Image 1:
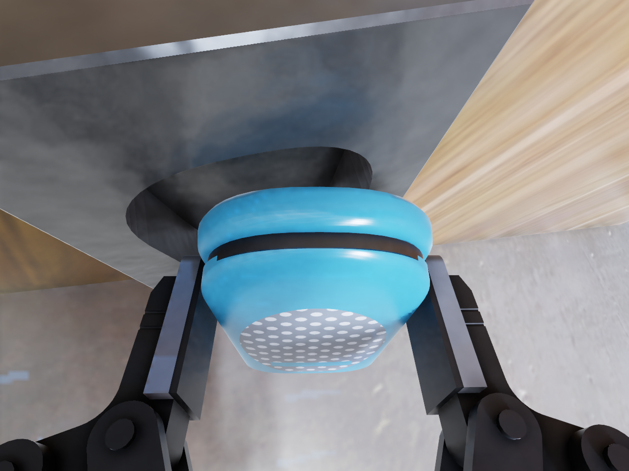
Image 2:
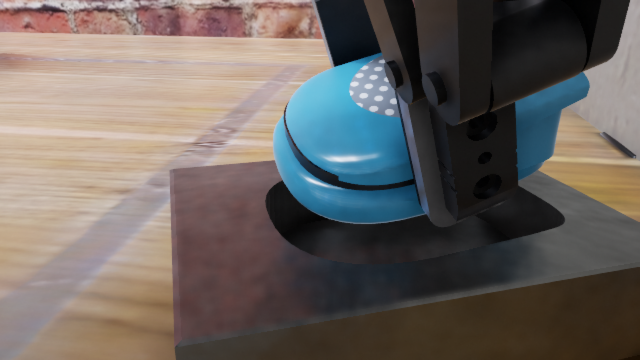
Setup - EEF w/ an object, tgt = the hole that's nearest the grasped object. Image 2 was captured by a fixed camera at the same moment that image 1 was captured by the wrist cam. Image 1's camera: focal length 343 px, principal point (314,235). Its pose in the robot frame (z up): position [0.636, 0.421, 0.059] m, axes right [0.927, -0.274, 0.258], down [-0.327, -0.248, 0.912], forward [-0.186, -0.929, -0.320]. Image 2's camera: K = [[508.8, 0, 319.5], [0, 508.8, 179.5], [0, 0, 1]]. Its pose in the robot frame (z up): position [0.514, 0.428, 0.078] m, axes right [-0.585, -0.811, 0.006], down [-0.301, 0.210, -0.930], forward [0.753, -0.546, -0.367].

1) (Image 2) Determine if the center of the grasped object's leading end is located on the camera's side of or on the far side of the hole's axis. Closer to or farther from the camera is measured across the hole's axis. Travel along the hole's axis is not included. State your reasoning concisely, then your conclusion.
Image 2: leading end at (402,152), hole at (404,201)
Image 1: leading end at (312,255), hole at (263,228)
Let g be the gap along the axis, d the offset away from image 2's camera, and s the offset to the right in image 2
s ≈ -1.6 mm
In image 2 it looks 14.3 mm out along the axis: 0.92 g + 0.4 d = 14.3
In image 1 it looks 12.3 mm across the axis (right is positive): 0.9 d - 0.44 s = 12.3
Solving: g = 9.9 mm, d = 12.9 mm
Answer: Far side

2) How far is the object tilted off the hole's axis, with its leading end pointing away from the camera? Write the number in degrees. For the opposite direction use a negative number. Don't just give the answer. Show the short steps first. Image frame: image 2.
If it were straight, the object would be seen about 72° from end-on
It's seen about 56° from end-on
Its rear end leans 72 - 56 = 16° towards the camera, so its leading end points away from the camera
Answer: +16

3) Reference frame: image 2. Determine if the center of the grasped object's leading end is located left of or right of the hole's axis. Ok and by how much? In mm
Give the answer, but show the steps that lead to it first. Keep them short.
Leading end at (402,152), hole at (404,201)
Gap along the axis ≈ 9.9 mm
Pushed straight in, it lands at (400,184)
Its miss has a component of 5.6 px left
Scale that way ≈ 3.51 px/mm
Offset = 5.6 / 3.51 = 1.6 mm
Answer: Left, 1.6 mm
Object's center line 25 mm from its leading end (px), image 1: (313,341)
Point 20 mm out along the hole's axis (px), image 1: (278,295)
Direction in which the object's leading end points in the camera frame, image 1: [-0.02, -0.90, 0.45]
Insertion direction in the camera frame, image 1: [-0.26, -0.91, 0.32]
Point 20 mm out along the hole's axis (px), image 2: (410,131)
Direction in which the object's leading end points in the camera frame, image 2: [0.03, 0.80, 0.60]
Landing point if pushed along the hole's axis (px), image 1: (304,225)
